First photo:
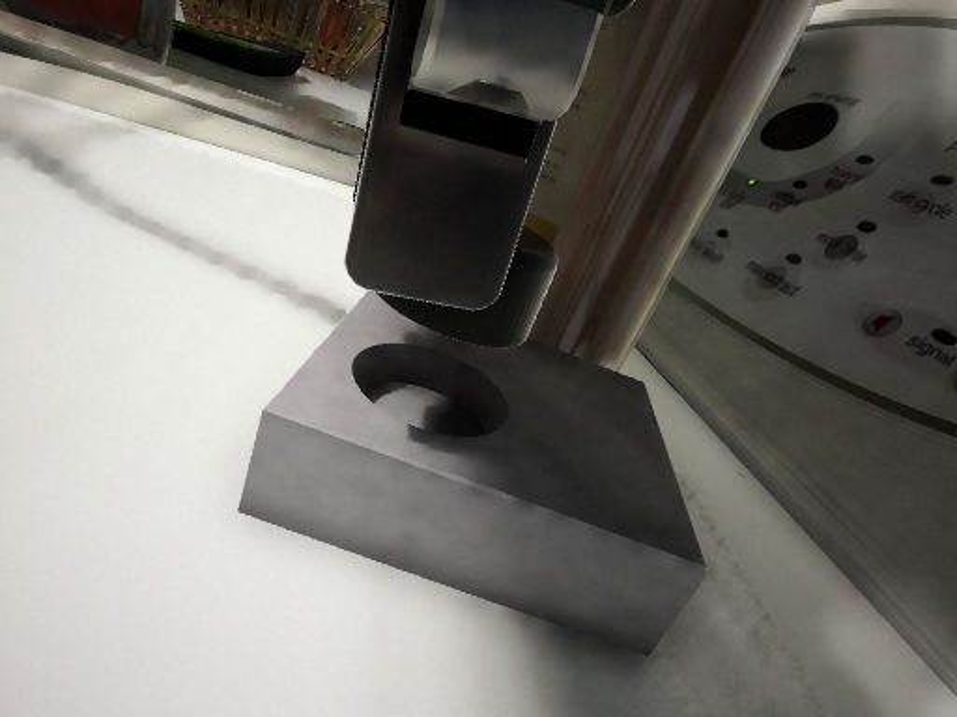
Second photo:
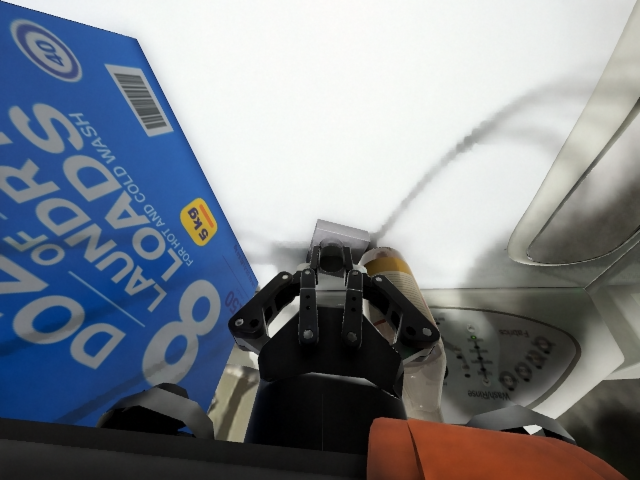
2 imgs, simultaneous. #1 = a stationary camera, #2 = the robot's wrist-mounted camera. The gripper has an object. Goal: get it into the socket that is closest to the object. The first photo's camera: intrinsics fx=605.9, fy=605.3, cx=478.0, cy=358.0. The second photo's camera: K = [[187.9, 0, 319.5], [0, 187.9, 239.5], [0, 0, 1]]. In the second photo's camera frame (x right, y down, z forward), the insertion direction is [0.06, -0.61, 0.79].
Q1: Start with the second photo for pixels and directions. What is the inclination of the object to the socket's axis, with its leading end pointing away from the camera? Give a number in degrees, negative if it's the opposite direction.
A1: -2
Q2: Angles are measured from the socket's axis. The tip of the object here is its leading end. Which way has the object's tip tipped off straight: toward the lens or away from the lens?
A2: Toward the lens, by 2°.
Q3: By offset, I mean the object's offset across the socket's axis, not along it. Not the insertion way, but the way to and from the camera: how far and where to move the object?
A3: 2 mm farther from the camera
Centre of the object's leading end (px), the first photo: [449, 303]
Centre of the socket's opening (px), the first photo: [432, 385]
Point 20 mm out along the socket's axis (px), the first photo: [469, 288]
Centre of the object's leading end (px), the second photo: [331, 254]
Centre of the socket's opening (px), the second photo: [331, 247]
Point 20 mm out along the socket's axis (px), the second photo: [331, 258]
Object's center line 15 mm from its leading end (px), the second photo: [331, 264]
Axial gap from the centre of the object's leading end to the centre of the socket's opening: 16 mm
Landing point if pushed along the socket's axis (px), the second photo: [331, 245]
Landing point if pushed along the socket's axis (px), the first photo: [421, 381]
